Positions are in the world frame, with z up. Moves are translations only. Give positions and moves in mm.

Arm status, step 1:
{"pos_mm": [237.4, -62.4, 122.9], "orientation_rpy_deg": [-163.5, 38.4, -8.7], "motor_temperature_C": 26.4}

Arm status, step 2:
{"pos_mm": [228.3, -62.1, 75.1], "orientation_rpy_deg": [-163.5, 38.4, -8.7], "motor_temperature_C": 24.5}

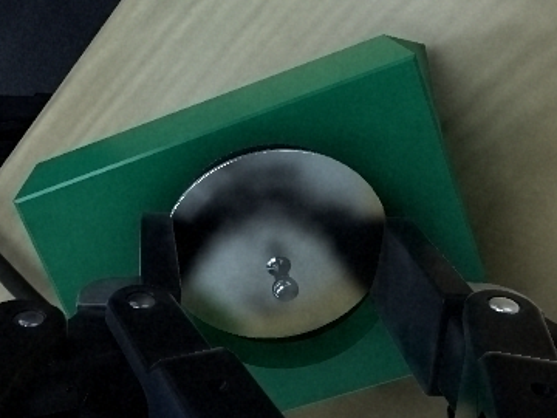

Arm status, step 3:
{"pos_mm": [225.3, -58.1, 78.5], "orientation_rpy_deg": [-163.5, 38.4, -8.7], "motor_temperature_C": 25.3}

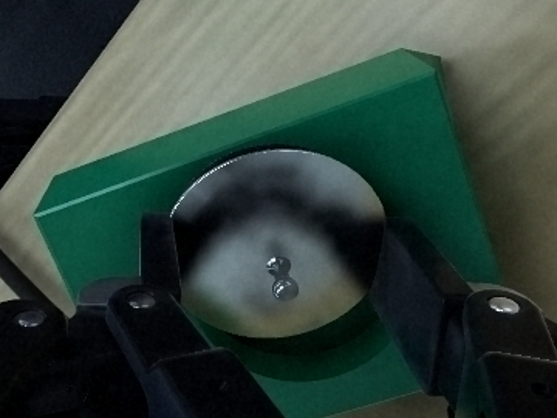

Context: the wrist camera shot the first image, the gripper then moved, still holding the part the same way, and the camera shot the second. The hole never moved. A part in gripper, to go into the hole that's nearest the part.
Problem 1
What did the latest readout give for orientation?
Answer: [-163.5, 38.4, -8.7]
